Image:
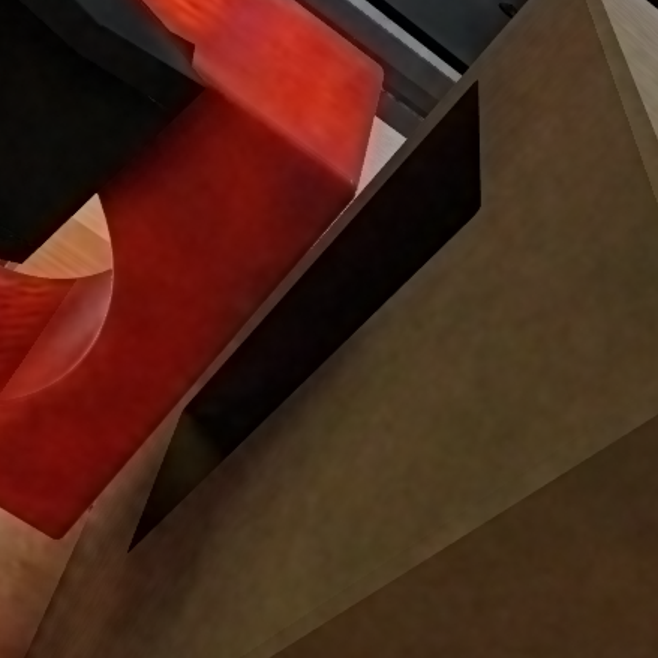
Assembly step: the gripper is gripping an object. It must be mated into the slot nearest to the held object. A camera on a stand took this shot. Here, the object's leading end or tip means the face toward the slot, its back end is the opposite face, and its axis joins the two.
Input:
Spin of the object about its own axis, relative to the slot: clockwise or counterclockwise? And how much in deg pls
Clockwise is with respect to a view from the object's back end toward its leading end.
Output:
Counterclockwise, 0.4 degrees

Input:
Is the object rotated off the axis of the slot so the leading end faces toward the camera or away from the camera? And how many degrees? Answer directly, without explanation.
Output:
Toward, 0.7 degrees

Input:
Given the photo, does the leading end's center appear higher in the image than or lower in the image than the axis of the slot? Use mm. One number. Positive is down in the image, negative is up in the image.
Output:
4.0

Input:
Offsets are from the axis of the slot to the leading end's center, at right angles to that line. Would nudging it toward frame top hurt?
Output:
No
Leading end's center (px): [206, 333]
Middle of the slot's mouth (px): [283, 342]
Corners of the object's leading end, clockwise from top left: [389, 69], [363, 191], [57, 545], [125, 405]
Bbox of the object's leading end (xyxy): [57, 69, 389, 545]
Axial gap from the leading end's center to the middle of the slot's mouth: 8.2 mm
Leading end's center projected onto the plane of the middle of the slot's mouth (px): [264, 371]
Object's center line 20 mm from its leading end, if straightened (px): [58, 235]
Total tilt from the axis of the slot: 0.7 degrees
